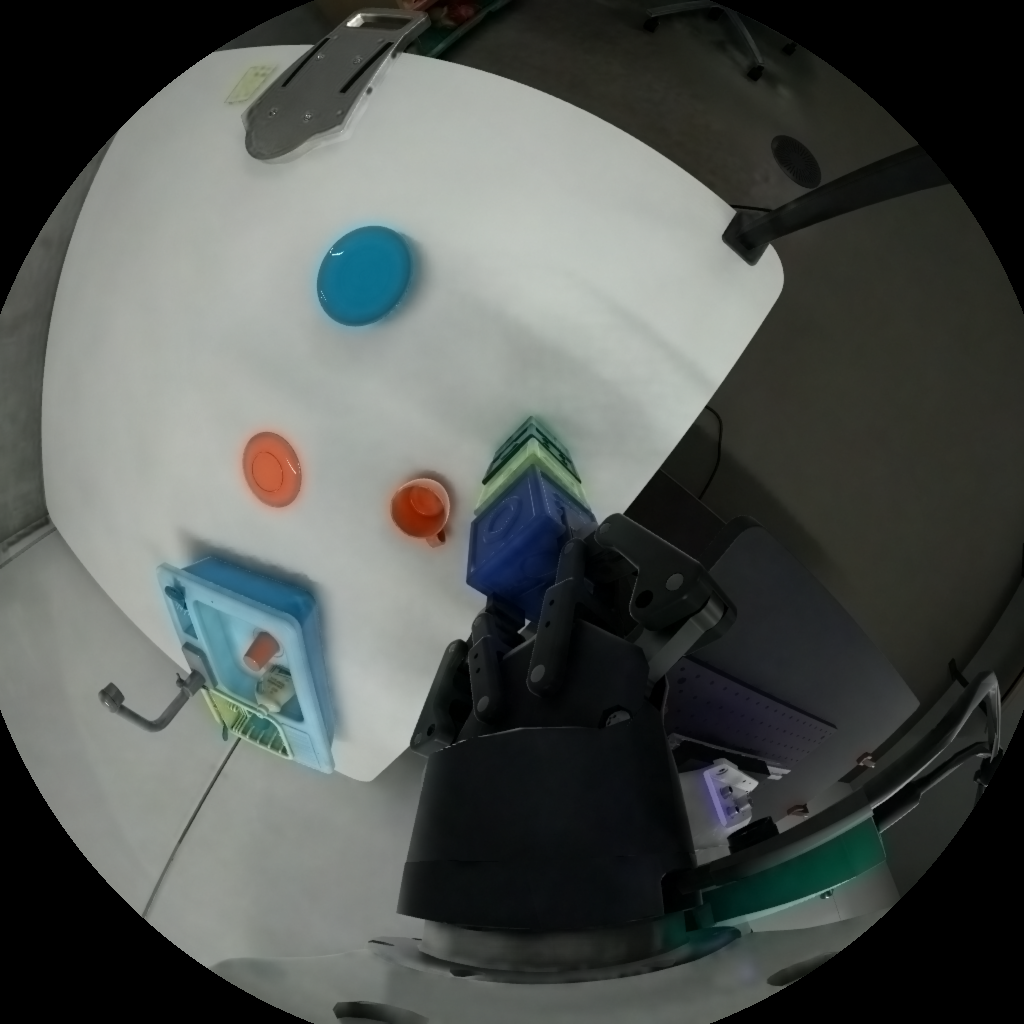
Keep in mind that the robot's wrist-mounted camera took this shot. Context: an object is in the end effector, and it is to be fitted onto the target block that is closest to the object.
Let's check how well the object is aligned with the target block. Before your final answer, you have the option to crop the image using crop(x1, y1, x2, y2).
crop(420, 400, 660, 640)
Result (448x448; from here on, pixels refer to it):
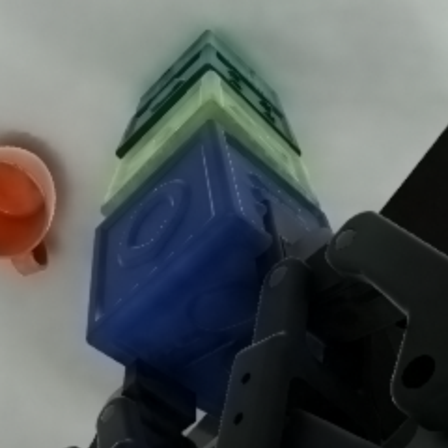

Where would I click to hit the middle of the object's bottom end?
(211, 221)

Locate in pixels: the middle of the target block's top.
(210, 211)

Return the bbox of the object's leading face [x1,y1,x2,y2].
[93, 113, 327, 311]

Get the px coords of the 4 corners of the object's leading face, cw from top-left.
(93, 228), (211, 113), (327, 214), (211, 311)

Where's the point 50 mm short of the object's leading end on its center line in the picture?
(228, 325)

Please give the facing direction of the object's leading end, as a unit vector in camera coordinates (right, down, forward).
[-0.04, -0.53, 0.84]

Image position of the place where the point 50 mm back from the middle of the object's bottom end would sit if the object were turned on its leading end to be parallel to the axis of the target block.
(210, 298)

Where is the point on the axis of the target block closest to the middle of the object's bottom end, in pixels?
(210, 222)

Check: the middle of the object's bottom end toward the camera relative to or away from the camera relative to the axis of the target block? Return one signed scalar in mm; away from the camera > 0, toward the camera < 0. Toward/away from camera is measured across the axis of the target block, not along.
-0.3

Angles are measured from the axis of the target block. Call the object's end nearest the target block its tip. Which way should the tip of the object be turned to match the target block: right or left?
Right

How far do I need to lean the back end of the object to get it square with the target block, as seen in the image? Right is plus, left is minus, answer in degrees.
-5.3°

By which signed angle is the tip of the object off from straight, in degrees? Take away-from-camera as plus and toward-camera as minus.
-10.2°

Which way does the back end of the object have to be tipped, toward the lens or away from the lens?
Toward the lens

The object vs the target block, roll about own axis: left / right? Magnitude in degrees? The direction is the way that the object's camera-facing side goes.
left, 0.5°

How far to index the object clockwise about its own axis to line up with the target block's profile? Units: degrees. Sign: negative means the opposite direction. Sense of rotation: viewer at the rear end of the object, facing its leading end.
0.5
